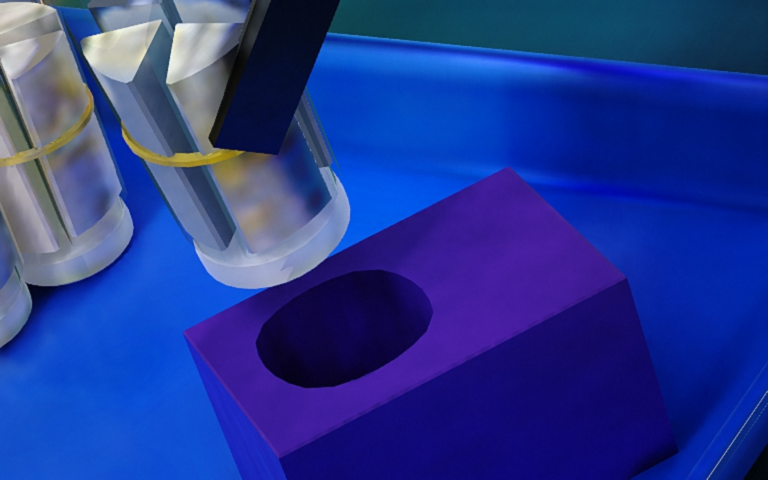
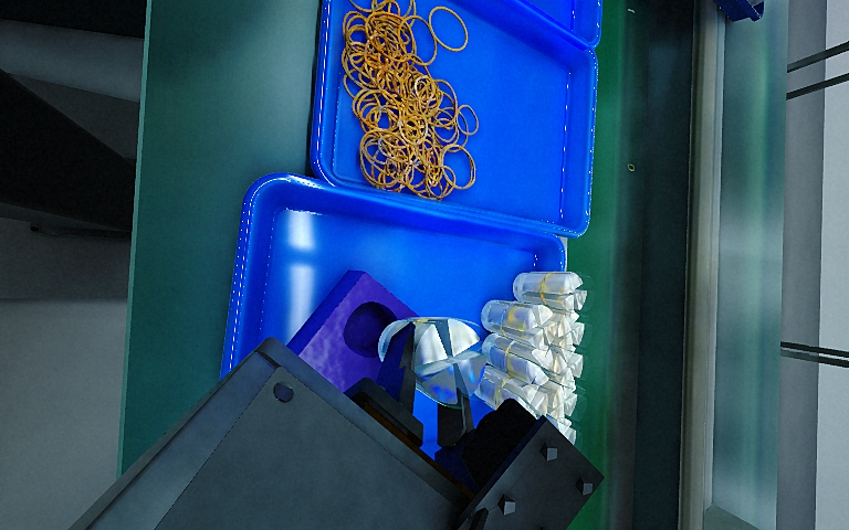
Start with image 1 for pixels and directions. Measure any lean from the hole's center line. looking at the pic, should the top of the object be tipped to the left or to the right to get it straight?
right

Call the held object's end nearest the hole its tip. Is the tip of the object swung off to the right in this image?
Yes.

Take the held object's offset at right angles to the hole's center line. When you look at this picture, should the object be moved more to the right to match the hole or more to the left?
right

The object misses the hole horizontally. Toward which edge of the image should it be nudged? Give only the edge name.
right

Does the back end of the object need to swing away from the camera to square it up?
Yes

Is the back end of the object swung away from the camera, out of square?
No

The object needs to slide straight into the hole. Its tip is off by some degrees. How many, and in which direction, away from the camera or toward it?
6.7 degrees, away from the camera.

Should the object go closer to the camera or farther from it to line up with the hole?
Closer

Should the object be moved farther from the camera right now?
No

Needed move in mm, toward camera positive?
17.5 mm
